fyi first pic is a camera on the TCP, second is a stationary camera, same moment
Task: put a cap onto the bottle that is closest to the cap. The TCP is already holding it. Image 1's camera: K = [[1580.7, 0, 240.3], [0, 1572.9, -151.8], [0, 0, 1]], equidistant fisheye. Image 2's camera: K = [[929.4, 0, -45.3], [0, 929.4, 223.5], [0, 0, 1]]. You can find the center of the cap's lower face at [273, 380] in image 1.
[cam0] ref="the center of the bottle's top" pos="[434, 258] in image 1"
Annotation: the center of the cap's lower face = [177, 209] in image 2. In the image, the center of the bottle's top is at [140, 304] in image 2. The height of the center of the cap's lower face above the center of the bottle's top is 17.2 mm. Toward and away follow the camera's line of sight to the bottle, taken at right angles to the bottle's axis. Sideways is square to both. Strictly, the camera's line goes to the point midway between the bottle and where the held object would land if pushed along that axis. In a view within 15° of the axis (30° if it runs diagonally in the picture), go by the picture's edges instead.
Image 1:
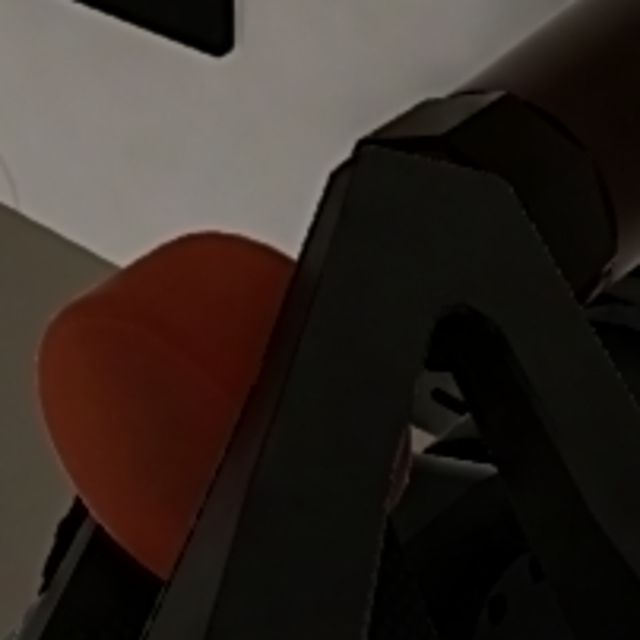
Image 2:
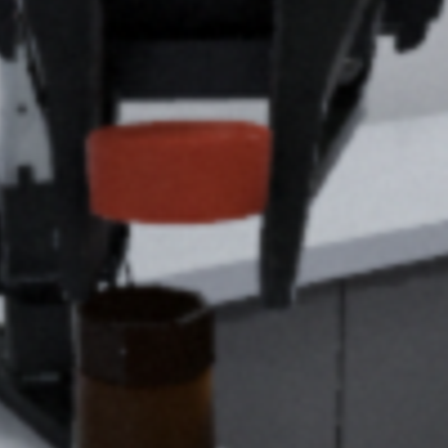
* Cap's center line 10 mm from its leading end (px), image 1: [193, 439]
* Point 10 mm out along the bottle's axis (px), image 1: [365, 308]
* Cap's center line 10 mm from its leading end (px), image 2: [176, 151]
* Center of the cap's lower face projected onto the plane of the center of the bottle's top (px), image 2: [179, 304]
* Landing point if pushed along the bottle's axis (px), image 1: [396, 292]

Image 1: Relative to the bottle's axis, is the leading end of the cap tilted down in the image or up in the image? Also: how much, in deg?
Up, 2°

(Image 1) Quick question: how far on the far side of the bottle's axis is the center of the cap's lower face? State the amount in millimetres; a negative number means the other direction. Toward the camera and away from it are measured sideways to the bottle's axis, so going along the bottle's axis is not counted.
6.7

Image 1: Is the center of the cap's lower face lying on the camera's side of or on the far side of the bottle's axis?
Far side

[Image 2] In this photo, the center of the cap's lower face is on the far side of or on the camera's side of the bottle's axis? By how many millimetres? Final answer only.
Camera's side, 0.3 mm

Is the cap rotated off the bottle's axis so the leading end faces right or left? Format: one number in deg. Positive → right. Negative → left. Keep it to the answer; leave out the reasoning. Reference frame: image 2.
-1

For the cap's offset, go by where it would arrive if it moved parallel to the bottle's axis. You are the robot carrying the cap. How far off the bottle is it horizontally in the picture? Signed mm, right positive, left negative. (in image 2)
+6.8 mm

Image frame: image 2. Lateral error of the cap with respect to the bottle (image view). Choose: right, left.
Right
